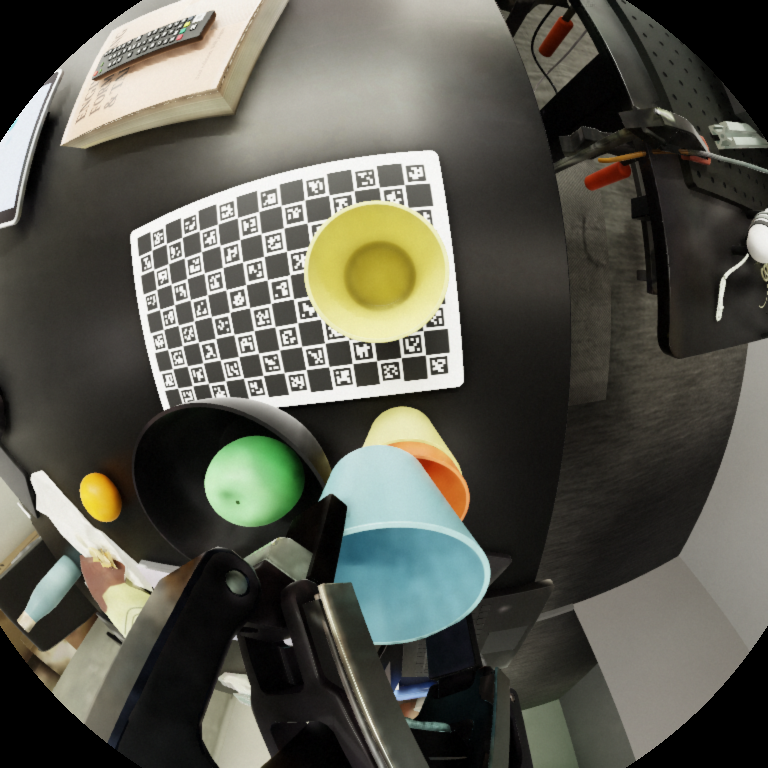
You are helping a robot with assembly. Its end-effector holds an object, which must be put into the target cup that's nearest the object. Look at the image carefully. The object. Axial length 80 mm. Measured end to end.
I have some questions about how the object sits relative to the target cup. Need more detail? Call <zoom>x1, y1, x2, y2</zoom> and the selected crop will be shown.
<zoom>180, 310, 550, 680</zoom>
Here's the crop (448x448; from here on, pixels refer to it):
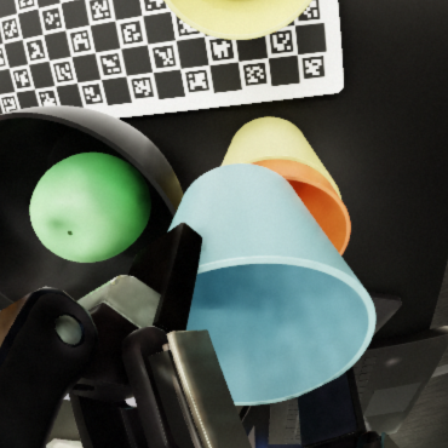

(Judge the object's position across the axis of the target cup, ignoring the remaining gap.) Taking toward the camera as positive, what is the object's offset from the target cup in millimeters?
20 mm

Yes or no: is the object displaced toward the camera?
Yes

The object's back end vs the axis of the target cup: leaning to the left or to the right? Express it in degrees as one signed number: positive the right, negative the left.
5

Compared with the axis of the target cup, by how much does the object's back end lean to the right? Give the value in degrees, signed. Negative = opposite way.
5

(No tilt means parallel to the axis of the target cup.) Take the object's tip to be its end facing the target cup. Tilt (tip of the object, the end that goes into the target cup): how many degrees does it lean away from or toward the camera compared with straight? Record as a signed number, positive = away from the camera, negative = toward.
4°

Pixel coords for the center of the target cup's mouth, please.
x=277, y=238

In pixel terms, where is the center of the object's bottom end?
x=239, y=215

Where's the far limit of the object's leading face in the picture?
x=242, y=260

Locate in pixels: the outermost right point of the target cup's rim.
x=346, y=234

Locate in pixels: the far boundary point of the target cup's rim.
x=276, y=285

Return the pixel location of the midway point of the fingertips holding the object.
x=257, y=293

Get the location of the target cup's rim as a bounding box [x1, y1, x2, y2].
[207, 181, 346, 284]

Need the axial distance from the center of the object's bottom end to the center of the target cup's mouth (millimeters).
5 mm

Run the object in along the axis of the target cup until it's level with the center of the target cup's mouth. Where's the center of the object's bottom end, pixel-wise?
x=240, y=209
